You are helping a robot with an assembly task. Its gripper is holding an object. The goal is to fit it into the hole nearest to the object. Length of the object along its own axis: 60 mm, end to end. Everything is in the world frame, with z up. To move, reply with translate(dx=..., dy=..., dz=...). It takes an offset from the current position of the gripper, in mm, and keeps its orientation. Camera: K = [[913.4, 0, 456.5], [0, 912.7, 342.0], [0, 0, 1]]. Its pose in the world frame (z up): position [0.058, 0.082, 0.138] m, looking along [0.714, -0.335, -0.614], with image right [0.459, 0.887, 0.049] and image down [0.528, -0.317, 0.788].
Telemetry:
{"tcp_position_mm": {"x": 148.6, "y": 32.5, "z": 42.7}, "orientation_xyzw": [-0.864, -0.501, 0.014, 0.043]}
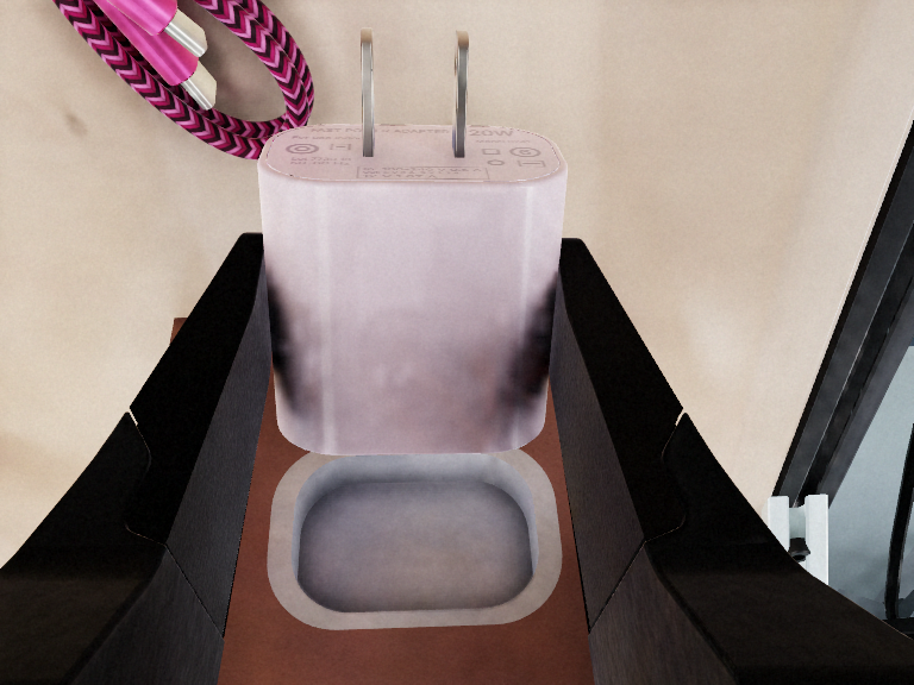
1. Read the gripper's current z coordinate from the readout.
42.7 mm
